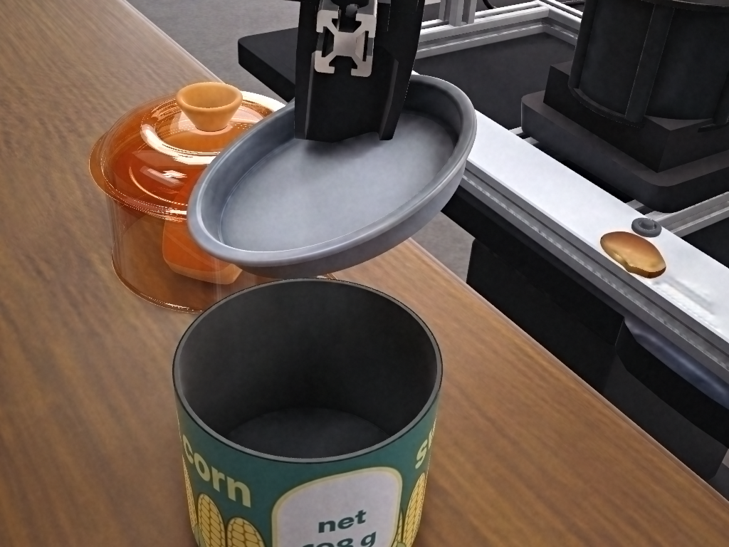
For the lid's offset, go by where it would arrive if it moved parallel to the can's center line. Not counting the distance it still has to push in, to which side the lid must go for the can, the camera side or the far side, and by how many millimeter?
To the camera side, 12 mm.
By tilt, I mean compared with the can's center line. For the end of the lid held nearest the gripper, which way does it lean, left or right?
left
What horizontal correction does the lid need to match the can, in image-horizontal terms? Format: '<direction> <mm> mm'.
left 6 mm
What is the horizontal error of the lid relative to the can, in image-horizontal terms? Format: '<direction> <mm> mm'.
right 6 mm
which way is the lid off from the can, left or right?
right
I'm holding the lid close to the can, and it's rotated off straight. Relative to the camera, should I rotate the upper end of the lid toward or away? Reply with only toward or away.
away
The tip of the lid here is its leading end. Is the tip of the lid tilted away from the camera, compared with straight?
Yes
